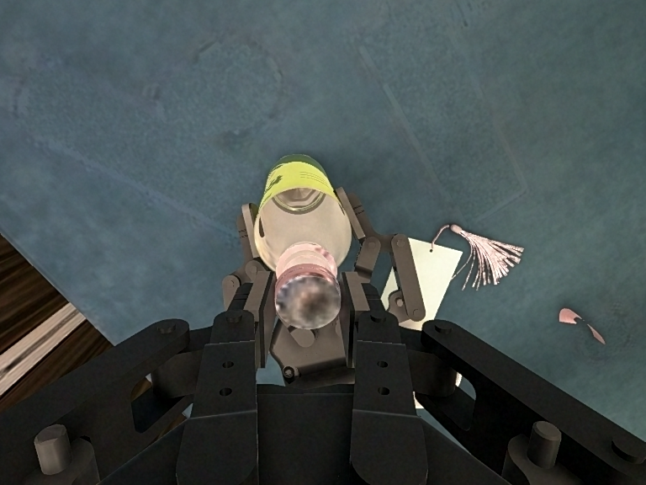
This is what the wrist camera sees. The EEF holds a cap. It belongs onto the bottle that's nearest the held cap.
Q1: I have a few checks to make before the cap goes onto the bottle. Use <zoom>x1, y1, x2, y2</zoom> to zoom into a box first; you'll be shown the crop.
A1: <zoom>220, 190, 370, 340</zoom>
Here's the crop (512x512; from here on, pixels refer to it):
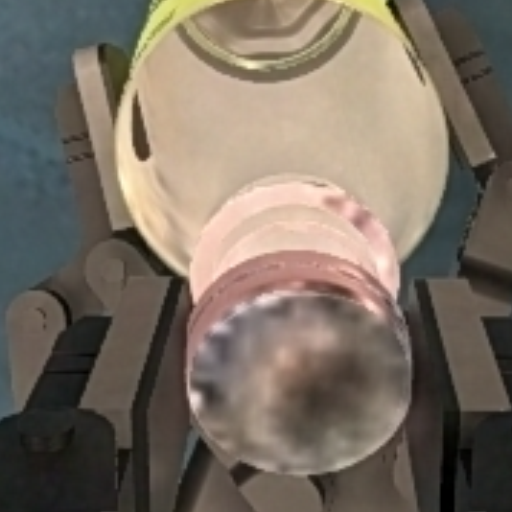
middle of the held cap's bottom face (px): [297, 348]
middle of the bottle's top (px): [296, 302]
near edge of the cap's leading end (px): [301, 248]
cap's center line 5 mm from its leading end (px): [296, 370]
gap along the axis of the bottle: 22 mm
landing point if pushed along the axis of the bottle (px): [299, 277]
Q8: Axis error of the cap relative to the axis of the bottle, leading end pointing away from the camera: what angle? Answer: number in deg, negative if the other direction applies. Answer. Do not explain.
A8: -5
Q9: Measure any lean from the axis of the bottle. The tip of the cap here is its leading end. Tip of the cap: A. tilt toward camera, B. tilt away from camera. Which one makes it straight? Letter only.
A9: B
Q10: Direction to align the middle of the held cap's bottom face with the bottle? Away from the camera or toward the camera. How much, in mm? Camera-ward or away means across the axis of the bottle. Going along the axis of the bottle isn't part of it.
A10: 4 mm away
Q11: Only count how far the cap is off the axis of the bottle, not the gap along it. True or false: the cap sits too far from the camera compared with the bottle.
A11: False
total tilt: 5 deg
